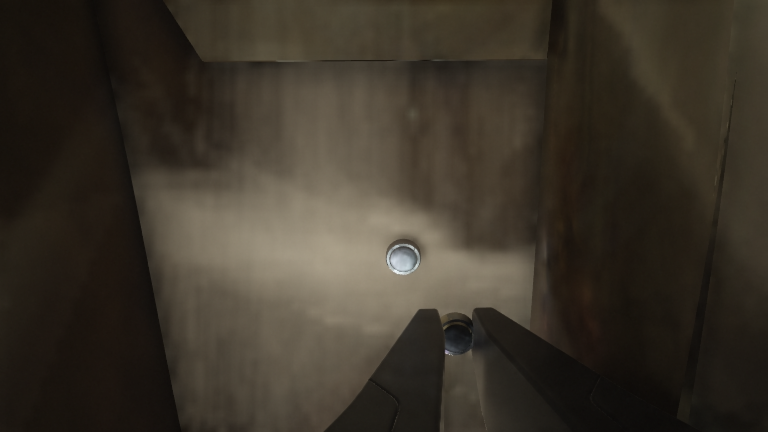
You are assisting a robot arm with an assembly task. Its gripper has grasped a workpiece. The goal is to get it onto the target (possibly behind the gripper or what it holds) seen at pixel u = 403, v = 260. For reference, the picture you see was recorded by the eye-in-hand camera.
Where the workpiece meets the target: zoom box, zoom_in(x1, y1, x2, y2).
zoom_in(380, 200, 590, 410)
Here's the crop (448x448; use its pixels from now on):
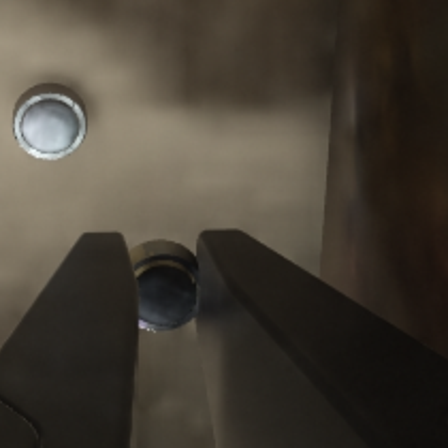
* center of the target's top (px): (49, 128)
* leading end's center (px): (158, 278)
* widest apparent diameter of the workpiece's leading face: 89 px
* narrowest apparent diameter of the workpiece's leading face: 80 px
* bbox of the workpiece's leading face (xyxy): [113, 237, 202, 318]
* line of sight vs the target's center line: 24°
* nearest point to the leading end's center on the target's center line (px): (50, 214)
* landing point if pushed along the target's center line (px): (140, 184)
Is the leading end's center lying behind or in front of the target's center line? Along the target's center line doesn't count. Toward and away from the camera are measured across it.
behind
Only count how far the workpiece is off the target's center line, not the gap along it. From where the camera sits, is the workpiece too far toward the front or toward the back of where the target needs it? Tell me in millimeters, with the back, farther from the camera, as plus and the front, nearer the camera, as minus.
+8 mm
